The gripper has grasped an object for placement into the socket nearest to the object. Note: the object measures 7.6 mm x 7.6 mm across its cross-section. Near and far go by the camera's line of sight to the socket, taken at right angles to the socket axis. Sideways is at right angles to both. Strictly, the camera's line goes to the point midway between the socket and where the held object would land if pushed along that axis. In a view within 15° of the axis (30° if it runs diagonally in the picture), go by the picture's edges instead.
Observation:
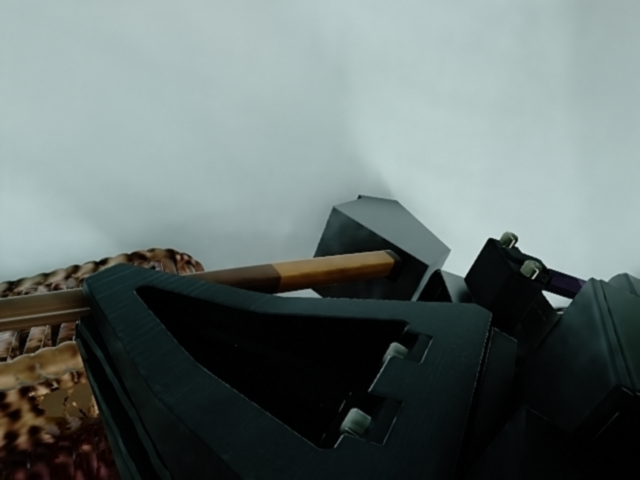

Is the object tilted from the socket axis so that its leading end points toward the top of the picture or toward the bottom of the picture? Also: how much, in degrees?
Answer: 14 degrees down
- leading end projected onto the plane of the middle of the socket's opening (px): [395, 261]
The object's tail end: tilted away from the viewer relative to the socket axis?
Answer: yes
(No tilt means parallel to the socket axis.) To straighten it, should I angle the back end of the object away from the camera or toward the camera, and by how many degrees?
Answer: Toward the camera, 8 degrees
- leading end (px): [393, 262]
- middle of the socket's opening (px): [390, 270]
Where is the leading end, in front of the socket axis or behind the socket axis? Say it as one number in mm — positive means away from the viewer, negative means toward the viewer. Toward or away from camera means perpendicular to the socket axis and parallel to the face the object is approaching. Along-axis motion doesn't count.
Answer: -3.5
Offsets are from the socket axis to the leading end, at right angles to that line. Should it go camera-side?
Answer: No.
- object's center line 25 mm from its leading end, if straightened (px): [361, 280]
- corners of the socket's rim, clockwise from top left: [386, 255], [404, 267], [395, 284], [378, 273]
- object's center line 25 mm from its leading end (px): [346, 268]
